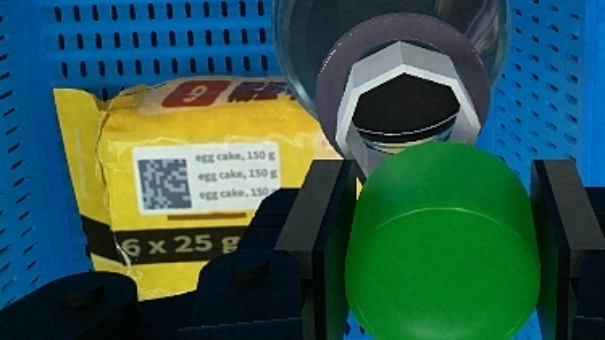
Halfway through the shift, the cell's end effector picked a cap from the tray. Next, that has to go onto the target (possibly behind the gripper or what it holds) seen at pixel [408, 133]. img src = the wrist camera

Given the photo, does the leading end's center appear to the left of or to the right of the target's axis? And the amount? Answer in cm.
0.33 cm right
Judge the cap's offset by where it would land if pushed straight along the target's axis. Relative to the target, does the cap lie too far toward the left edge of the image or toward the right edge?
It lies too far toward the right edge.
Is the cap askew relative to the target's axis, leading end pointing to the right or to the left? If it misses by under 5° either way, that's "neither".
Right
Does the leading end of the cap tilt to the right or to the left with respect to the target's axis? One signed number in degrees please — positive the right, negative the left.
6.5
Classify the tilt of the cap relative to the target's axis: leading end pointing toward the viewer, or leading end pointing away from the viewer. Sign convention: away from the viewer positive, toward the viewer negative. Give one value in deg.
-5.5
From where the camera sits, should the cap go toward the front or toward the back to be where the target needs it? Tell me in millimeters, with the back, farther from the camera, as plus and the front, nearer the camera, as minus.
-14.3 mm
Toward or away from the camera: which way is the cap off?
Away from the camera
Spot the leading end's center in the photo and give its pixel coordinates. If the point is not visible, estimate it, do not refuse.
[443, 221]
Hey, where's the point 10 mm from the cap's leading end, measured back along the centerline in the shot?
[443, 254]
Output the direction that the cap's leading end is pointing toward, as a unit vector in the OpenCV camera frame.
[-0.01, -0.36, 0.93]
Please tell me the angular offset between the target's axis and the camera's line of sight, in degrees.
20.3
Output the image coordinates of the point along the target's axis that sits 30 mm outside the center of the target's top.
[419, 205]
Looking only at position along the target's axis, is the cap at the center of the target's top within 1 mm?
No
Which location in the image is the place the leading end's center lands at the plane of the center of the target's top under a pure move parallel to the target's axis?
[440, 204]
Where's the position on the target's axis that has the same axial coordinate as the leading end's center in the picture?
[411, 148]
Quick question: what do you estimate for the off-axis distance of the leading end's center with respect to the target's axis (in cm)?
1.47
